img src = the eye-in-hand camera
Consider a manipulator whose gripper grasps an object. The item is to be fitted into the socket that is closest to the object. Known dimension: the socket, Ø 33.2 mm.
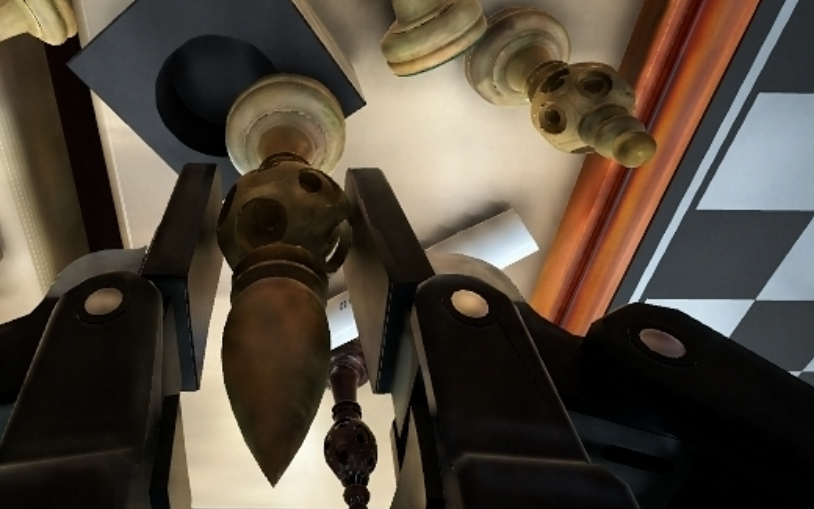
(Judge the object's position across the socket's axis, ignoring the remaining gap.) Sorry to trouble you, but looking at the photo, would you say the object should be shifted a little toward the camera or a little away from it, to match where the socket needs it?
toward
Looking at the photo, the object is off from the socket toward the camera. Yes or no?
No
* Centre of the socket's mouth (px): (220, 100)
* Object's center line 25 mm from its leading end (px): (285, 176)
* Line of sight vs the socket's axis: 22.9°
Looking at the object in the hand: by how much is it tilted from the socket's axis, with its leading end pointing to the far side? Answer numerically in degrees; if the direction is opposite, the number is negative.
0.0
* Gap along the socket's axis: 1 mm
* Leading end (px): (285, 128)
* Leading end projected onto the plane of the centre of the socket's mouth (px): (285, 126)
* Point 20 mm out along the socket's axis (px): (209, 133)
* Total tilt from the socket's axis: 0.2°
